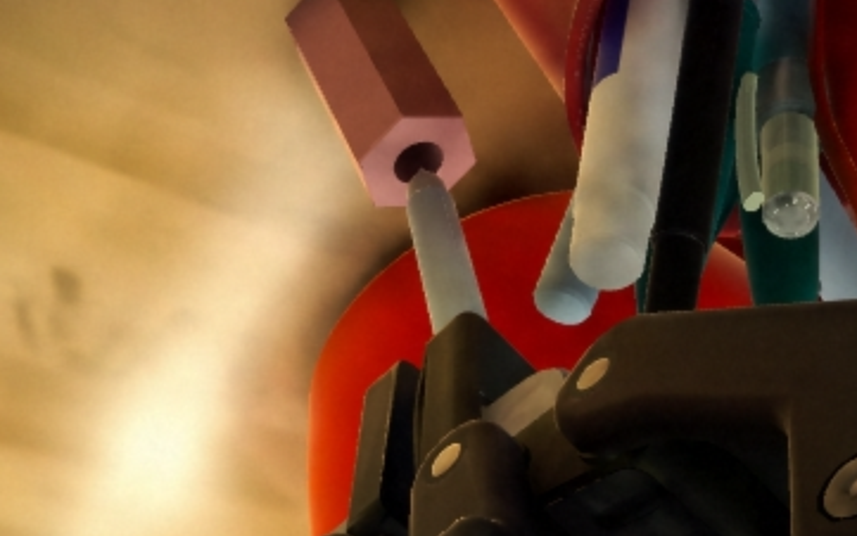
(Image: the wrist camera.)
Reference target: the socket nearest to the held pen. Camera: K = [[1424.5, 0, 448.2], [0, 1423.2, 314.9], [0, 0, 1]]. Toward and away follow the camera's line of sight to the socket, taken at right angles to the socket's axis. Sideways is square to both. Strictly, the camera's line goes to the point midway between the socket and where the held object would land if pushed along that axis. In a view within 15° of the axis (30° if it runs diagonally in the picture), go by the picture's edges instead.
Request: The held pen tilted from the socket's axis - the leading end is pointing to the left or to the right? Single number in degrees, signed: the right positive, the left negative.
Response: +7
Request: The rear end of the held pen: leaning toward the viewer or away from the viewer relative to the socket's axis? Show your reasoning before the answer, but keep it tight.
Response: Leading end at (421, 169)
30 mm back along its center line: (443, 257)
If it were straight, that would be at (484, 286)
The difference has a component of 37.5 px toward the viewer
At about 4.1 px/mm, that's 37.5 / 4.1 = 9.1 mm
Its rear end leans asin(9.1 / 30) = 18° that way, so its leading end points away from the viewer
Answer: Toward
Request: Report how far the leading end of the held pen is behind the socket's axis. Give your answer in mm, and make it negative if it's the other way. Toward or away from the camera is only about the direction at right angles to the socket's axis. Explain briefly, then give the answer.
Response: Leading end at (421, 169), socket at (418, 162)
Gap along the axis ≈ 1.4 mm
Pushed straight in, it lands at (418, 164)
Its miss has a component of 1.0 px away from the viewer
Scale that way ≈ 4.09 px/mm
Offset = 1.0 / 4.09 = 0.2 mm
Answer: +0.2
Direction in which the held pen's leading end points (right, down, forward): [-0.13, -0.54, 0.83]
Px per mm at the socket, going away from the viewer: 4.1
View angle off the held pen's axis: 28°
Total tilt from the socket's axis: 19°
